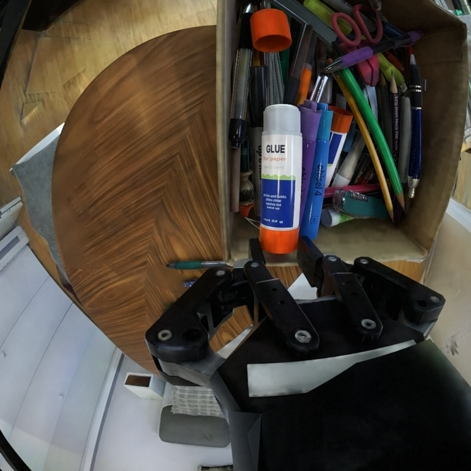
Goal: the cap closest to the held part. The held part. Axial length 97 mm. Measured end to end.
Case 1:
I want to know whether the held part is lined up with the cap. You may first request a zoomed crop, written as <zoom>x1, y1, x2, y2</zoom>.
<zoom>150, 0, 390, 240</zoom>
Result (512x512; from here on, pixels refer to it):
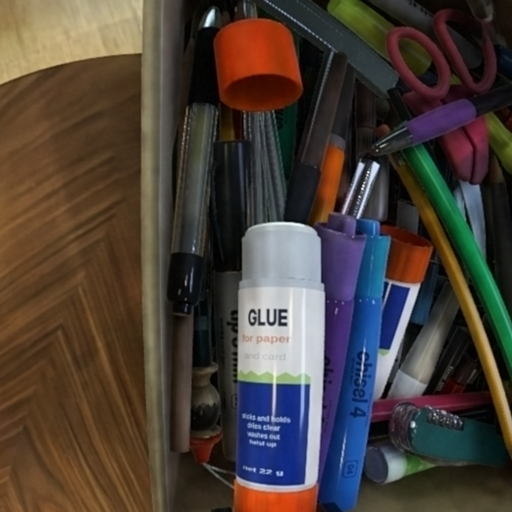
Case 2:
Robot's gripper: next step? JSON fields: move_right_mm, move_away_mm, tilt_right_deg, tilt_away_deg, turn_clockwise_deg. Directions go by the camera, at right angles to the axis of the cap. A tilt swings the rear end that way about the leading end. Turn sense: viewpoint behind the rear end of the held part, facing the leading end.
{"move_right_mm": -0.1, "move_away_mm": 0.2, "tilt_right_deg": 4, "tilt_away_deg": -1, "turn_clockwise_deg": 0}
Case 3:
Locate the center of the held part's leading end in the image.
(280, 230)
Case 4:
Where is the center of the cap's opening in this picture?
(261, 93)
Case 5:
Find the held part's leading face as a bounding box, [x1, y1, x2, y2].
[245, 221, 316, 238]
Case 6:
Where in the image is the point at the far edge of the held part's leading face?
(281, 239)
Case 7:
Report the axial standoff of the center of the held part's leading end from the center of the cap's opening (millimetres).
52 mm
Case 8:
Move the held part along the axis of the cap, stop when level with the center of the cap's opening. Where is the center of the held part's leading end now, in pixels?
(261, 93)
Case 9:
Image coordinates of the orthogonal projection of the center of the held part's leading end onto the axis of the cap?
(280, 230)
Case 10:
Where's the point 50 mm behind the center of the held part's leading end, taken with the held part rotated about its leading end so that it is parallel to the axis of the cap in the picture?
(294, 387)
